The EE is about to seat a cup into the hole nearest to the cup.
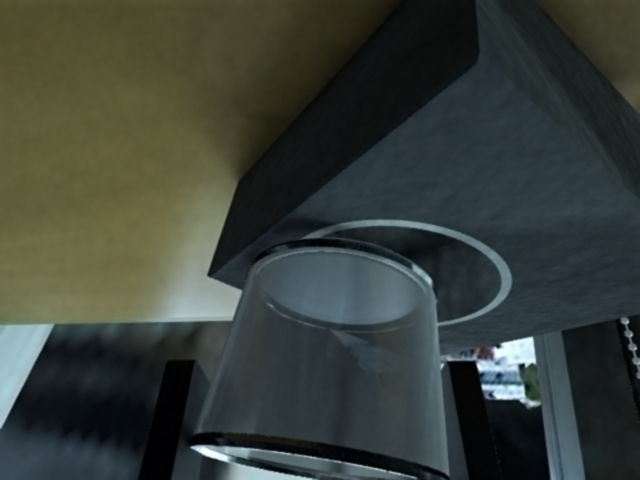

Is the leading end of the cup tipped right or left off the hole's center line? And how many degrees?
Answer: 0°
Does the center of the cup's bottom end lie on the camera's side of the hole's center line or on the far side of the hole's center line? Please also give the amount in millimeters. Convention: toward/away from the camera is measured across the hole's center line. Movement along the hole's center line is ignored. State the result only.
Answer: far side, 2.3 mm
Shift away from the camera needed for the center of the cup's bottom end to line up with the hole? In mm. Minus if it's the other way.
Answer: -2.3
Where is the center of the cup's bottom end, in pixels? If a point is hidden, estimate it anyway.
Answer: (340, 284)
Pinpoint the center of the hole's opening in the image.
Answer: (391, 284)
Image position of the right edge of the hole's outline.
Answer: (496, 296)
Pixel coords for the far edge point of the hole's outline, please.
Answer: (383, 322)
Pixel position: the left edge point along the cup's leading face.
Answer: (253, 275)
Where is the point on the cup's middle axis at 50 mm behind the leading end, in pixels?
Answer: (317, 465)
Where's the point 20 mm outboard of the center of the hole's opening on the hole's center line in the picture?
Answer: (387, 348)
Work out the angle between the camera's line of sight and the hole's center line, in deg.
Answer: 63°
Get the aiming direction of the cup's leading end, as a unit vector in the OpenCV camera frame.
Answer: [0.14, -0.83, 0.54]
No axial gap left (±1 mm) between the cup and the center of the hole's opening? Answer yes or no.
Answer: yes
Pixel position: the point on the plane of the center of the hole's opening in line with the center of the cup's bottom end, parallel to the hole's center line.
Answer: (341, 282)
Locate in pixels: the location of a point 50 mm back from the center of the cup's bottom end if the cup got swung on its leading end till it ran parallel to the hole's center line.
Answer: (315, 465)
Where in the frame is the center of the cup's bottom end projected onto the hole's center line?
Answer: (391, 287)
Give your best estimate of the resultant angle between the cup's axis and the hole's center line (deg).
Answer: 1°
